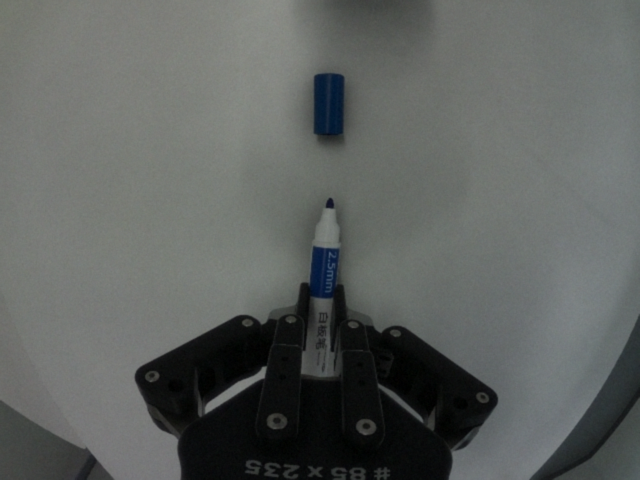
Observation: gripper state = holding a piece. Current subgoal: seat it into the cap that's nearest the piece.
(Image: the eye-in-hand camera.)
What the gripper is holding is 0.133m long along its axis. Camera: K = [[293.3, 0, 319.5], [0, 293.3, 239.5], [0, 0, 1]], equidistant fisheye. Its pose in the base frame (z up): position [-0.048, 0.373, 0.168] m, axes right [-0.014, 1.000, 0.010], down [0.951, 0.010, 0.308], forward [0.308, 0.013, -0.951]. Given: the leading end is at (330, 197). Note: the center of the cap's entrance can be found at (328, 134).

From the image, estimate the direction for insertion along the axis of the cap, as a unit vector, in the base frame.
[-1.00, 0.00, 0.00]

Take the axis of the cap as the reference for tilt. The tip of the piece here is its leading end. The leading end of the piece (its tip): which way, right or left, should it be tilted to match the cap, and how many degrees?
Left, 4°

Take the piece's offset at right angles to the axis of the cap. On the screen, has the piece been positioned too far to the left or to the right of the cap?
It has been positioned too far to the right.

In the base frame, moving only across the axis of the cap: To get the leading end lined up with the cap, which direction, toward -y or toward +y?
-y

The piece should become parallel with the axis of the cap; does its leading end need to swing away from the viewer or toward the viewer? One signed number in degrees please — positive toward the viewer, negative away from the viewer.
14

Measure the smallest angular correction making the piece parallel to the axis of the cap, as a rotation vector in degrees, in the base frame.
[0, 14, 5]

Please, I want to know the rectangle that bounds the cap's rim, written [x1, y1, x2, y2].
[315, 133, 341, 135]

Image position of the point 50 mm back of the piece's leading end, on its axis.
(322, 287)

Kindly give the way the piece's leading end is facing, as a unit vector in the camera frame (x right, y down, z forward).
[0.09, -0.99, -0.07]

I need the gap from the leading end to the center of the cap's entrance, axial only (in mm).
35 mm

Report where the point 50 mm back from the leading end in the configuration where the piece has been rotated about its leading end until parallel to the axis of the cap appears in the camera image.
(328, 280)

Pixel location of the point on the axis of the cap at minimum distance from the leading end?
(327, 197)

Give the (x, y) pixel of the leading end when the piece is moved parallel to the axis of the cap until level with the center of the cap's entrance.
(331, 134)
